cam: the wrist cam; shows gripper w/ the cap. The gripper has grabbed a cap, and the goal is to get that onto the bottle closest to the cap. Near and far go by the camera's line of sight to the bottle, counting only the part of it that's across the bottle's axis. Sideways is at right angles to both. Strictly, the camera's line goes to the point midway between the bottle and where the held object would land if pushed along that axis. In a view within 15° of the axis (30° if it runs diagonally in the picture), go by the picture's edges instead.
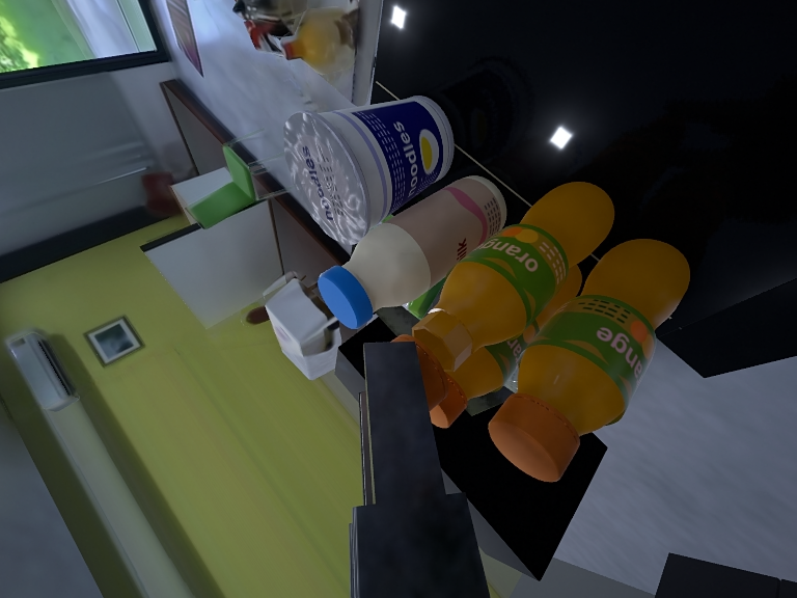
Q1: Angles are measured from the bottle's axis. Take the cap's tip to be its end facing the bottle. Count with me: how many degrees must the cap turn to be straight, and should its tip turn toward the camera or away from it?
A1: 4 degrees, toward the camera.
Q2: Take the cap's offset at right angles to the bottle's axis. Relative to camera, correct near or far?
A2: Far
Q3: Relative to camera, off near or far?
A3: Near
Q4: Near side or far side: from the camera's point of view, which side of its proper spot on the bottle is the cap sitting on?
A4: Near side
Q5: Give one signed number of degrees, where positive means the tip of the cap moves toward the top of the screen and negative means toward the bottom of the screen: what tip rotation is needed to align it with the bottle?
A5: 5
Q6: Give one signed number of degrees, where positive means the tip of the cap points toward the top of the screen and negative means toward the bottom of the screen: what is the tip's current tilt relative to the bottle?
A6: -5
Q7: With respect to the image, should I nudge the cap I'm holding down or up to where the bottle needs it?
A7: up
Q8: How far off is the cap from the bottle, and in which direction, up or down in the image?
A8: 2.0 mm down
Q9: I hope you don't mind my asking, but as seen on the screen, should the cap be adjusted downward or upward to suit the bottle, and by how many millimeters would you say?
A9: Upward, 2.0 mm
